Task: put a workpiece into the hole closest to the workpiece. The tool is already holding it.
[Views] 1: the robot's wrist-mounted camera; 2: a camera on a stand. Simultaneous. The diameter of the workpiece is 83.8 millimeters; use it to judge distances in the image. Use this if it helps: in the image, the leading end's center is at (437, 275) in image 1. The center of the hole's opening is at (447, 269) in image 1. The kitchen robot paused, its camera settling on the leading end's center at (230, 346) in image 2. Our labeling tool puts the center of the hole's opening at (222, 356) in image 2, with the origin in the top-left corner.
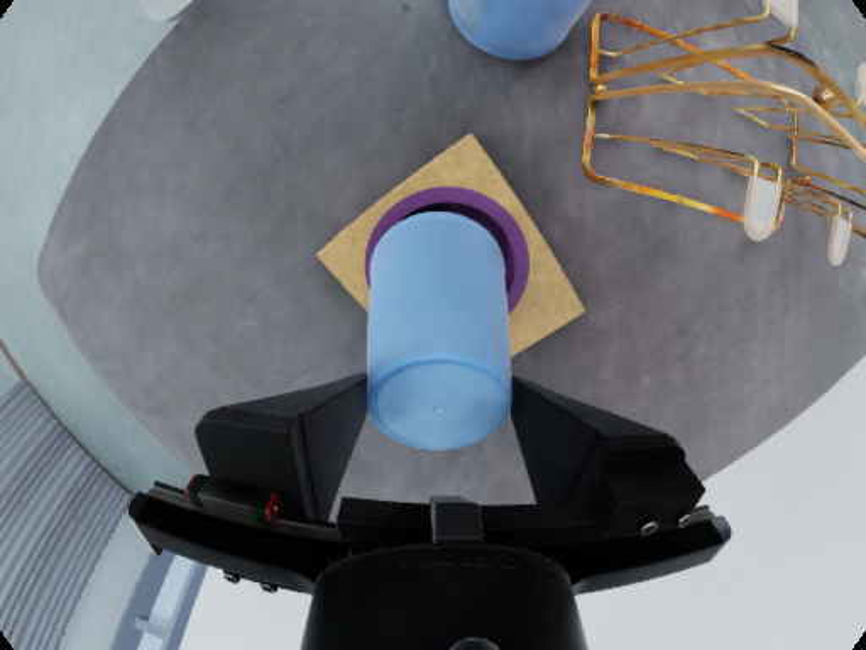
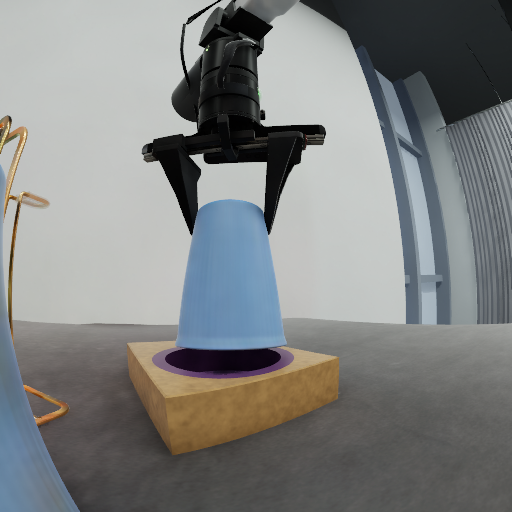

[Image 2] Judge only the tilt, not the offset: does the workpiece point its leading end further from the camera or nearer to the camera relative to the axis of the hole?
Nearer

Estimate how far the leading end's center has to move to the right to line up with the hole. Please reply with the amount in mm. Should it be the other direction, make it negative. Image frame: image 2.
-6

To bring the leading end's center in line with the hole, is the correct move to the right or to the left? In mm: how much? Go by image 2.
Left, 6 mm
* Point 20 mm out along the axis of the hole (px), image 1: (448, 281)
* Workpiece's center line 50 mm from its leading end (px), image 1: (438, 323)
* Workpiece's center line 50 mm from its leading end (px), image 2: (230, 281)
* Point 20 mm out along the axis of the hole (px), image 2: (222, 330)
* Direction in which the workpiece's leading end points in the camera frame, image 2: [0.02, 0.96, -0.27]
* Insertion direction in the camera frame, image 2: [0.02, 0.99, -0.14]
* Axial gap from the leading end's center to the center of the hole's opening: 8 mm
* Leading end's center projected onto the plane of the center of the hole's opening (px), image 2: (231, 356)
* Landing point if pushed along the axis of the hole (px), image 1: (437, 270)
